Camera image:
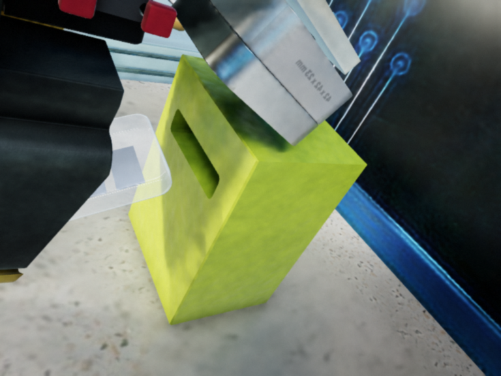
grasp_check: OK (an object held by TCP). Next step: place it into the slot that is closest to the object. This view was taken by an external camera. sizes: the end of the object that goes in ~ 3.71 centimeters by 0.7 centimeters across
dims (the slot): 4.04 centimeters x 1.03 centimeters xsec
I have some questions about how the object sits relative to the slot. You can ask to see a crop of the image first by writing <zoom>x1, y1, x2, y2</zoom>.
<zoom>80, 60, 260, 240</zoom>
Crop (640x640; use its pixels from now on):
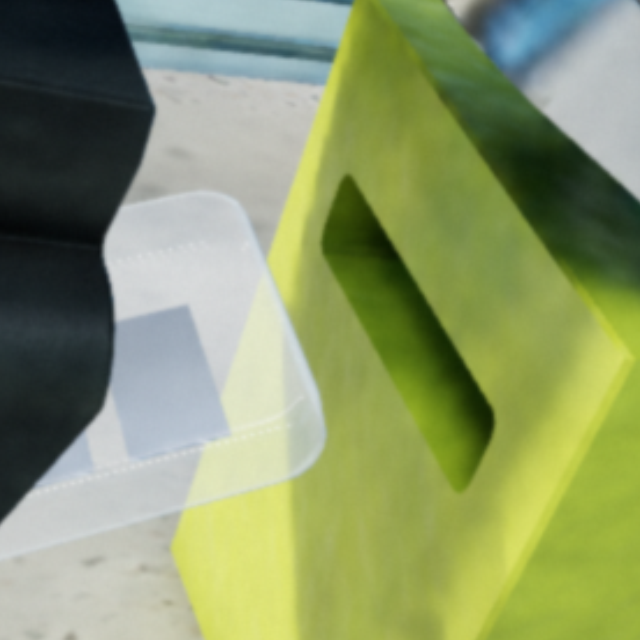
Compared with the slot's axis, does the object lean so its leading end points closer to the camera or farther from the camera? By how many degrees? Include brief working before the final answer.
If it were straight, the object would be seen about 66° from end-on
It's seen about 84° from end-on
Its rear end leans 84 - 66 = 18° farther from the camera, so its leading end points closer to the camera
So: 18° closer
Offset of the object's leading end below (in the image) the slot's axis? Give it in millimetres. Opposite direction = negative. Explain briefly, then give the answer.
Leading end at [285, 313], slot at [399, 324]
Gap along the axis ≈ 12.2 mm
Pushed straight in, it lands at [399, 319]
Its miss has a component of 5.1 px up in the image
Scale that way ≈ 10.06 px/mm
Offset = 5.1 / 10.06 = 0.5 mm
So: -0.5
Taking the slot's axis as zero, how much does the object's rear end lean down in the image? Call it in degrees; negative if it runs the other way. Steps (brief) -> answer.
Leading end at [285, 313]
10 mm back along its center line: [179, 340]
If it were straight, that would be at [182, 309]
The difference has a component of 31.5 px down in the image
At about 10.94 px/mm, that's 31.5 / 10.94 = 2.9 mm
Its rear end leans asin(2.9 / 10) = 17° that way, so its leading end points up in the image
So: 17
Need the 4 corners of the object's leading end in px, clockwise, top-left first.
[238, 184], [328, 404], [338, 460], [249, 239]
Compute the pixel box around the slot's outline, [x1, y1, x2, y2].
[317, 166, 500, 503]
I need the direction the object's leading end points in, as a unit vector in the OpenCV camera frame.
[0.92, -0.27, 0.28]
